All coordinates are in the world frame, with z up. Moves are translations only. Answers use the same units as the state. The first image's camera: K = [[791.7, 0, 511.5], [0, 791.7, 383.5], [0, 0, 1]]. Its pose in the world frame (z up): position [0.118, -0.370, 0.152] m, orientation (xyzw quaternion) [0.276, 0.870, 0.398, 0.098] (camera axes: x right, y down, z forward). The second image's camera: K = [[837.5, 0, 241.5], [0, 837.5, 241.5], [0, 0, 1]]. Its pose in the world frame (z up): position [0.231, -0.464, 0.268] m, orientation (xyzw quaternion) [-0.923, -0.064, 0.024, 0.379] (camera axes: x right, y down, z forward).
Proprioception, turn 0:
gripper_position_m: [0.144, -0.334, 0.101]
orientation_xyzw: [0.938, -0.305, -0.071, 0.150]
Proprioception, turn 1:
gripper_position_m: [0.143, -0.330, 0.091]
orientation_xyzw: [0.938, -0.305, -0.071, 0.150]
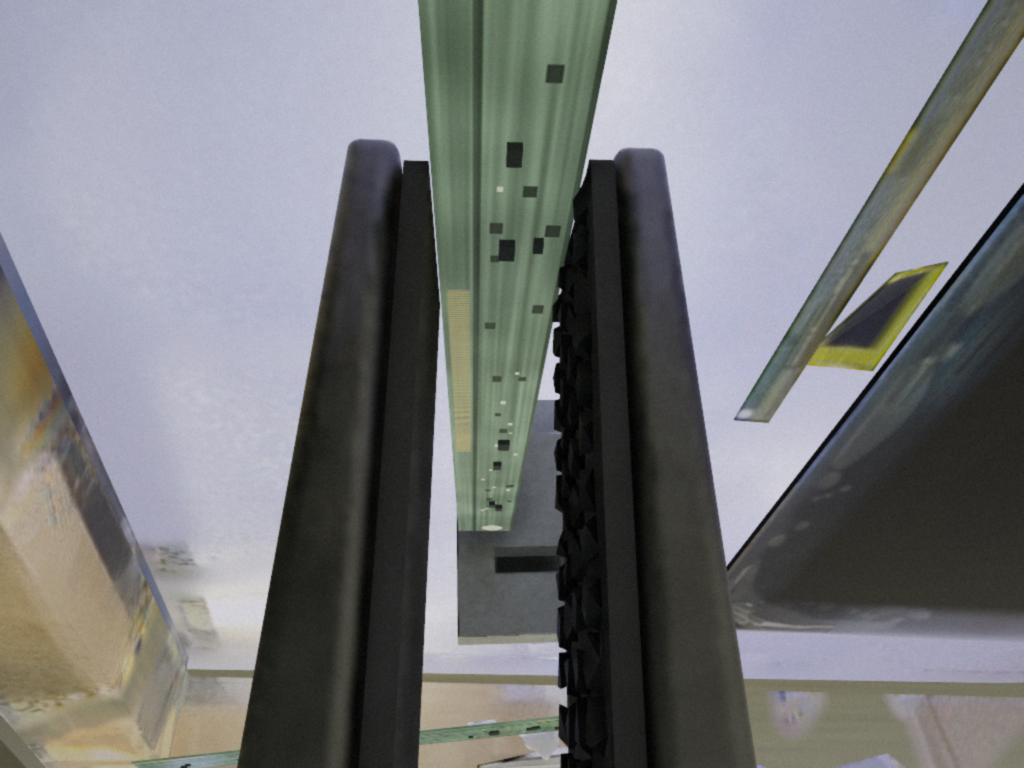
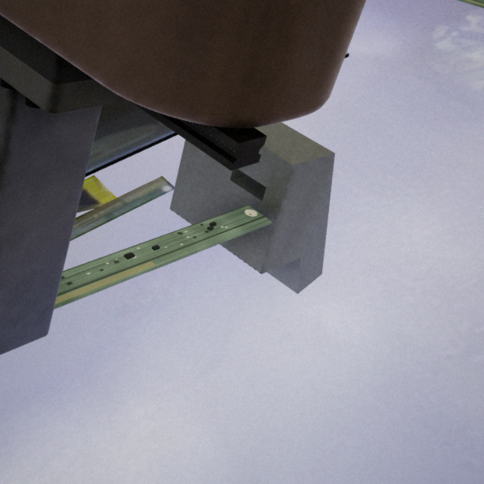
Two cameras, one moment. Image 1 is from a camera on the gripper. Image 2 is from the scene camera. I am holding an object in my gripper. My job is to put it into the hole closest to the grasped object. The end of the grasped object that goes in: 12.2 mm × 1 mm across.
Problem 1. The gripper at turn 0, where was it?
[0.144, -0.334, 0.101]

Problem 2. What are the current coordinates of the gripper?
[0.143, -0.330, 0.091]

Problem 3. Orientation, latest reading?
[0.938, -0.305, -0.071, 0.150]

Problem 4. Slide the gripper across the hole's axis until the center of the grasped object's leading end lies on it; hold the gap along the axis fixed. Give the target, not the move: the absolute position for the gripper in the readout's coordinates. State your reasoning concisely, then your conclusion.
Now at [0.143, -0.330, 0.091]
Move by [-0.007, 0.008, 0.006]
x: 0.143 - 0.007 = 0.136
y: -0.330 + 0.008 = -0.322
z: 0.091 + 0.006 = 0.097
=> [0.136, -0.322, 0.097]
